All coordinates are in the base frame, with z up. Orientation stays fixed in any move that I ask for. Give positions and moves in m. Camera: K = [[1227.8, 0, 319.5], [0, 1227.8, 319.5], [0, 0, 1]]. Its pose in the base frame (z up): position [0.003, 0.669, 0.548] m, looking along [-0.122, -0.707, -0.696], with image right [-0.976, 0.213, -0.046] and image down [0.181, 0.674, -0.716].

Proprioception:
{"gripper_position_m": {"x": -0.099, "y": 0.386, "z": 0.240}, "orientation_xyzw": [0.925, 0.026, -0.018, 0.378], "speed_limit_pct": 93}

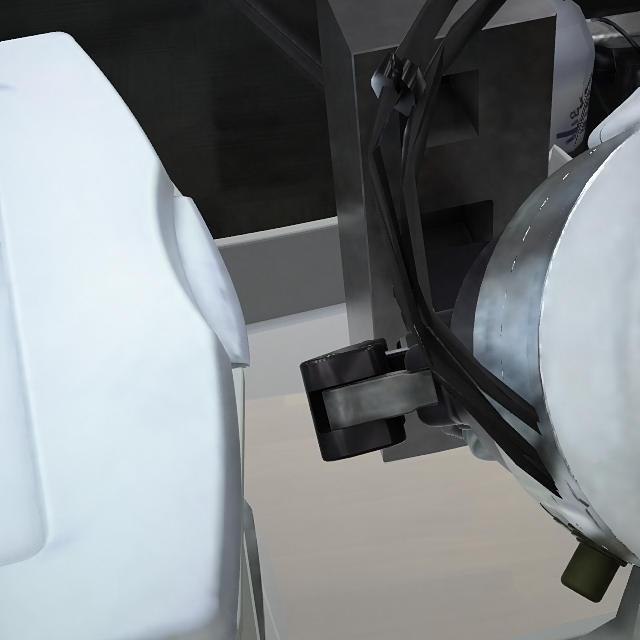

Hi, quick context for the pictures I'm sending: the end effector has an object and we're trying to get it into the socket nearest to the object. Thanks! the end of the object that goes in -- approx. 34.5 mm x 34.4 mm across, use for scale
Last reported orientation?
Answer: [0.925, 0.026, -0.018, 0.378]
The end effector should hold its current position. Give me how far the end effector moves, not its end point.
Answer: {"x": 0.000, "y": 0.000, "z": 0.000}
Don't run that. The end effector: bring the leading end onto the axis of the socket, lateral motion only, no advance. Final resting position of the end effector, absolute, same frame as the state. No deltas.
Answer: {"x": -0.098, "y": 0.386, "z": 0.247}
